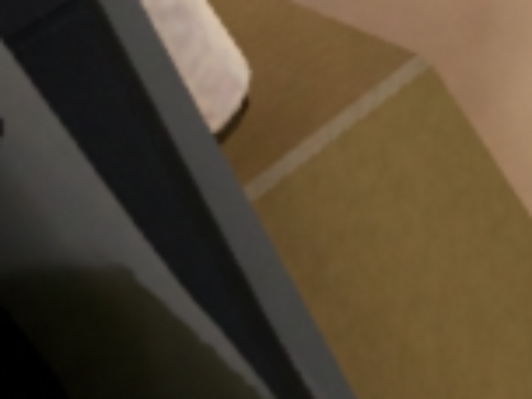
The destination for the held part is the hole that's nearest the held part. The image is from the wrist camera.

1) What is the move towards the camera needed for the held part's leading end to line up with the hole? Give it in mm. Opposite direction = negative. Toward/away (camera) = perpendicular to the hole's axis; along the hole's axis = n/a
-3
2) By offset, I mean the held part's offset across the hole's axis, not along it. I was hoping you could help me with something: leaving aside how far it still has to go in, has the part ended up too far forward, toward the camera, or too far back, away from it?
forward
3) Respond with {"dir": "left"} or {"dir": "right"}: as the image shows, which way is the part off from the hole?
{"dir": "right"}
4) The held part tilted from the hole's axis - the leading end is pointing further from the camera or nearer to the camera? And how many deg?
5 degrees further
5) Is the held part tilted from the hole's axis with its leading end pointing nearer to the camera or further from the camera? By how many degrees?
5 degrees further
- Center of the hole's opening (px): (162, 151)
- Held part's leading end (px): (185, 120)
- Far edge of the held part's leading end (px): (167, 94)
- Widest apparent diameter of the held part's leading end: 166 px
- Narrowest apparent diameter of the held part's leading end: 64 px
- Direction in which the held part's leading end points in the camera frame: [0.53, 0.82, 0.23]
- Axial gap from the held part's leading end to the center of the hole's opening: 2 mm
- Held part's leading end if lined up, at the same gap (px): (143, 122)
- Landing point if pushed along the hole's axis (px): (205, 150)
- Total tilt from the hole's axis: 5 degrees
